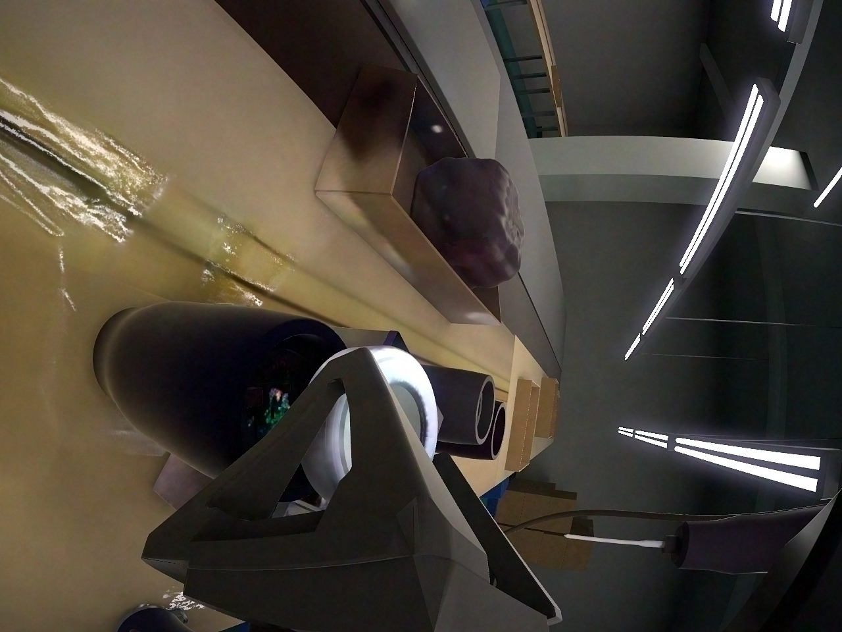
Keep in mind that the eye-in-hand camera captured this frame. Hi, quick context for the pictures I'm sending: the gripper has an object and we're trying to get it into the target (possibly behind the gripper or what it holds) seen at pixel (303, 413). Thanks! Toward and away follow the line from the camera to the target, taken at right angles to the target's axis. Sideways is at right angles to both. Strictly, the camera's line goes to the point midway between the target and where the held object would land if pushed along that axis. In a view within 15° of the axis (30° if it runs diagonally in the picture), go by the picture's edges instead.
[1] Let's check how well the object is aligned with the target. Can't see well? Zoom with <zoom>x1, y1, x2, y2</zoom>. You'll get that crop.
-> <zoom>210, 230, 540, 560</zoom>
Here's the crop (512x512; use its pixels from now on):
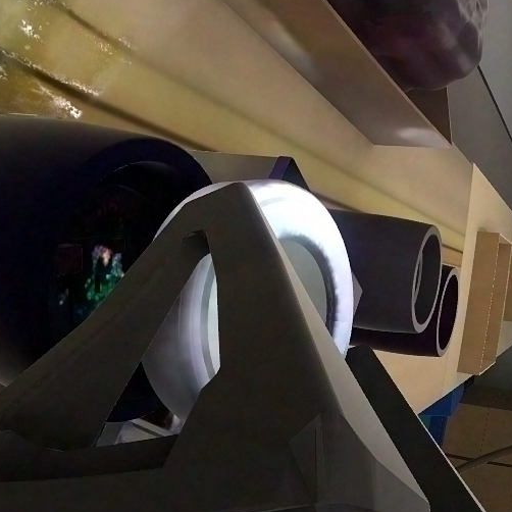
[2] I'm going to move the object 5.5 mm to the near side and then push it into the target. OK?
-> Not yet. Swing the object's tail end 5° toward the bottom of the picture and 11° to the far side, pivoting on its leading end. Then make that move, and push it straight in.
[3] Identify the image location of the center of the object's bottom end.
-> (236, 308)
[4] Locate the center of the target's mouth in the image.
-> (145, 285)
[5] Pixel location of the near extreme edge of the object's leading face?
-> (138, 284)
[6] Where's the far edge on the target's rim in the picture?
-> (213, 302)
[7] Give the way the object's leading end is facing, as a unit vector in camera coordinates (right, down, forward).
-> [-0.83, 0.10, 0.55]
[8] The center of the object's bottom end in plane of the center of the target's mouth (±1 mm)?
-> No
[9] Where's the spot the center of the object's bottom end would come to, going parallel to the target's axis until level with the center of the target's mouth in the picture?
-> (159, 288)
